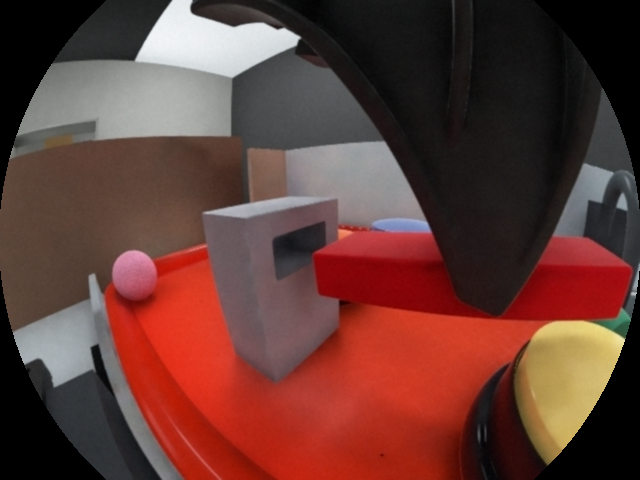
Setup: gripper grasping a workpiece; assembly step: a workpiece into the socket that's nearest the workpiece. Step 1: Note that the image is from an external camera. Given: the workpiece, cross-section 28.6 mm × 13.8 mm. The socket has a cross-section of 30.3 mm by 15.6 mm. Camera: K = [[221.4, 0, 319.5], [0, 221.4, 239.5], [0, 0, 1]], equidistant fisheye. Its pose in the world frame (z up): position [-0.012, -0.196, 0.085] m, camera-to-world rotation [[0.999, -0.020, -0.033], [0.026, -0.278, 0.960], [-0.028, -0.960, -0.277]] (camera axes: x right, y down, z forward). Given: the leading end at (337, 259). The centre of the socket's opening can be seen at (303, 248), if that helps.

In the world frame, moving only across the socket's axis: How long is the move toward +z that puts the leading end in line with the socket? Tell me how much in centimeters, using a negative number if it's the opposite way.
0.2

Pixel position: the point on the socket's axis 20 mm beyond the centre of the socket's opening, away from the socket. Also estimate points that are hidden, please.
(350, 257)

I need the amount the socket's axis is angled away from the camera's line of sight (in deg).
52

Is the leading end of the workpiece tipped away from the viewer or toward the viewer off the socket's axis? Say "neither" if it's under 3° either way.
neither

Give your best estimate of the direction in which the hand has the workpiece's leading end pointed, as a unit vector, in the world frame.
[-0.84, 0.54, -0.11]

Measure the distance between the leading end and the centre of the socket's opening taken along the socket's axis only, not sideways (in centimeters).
1.5

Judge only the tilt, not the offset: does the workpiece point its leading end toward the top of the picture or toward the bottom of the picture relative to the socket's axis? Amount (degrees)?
6° down

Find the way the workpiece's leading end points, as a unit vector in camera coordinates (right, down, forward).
[-0.82, -0.03, 0.57]

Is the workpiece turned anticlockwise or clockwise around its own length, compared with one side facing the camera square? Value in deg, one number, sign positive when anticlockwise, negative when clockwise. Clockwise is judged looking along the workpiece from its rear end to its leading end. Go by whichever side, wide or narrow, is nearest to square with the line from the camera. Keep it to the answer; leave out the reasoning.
22

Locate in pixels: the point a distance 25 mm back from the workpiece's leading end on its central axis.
(411, 265)

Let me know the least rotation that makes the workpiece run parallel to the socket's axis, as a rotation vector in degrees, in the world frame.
[3, 5, -1]
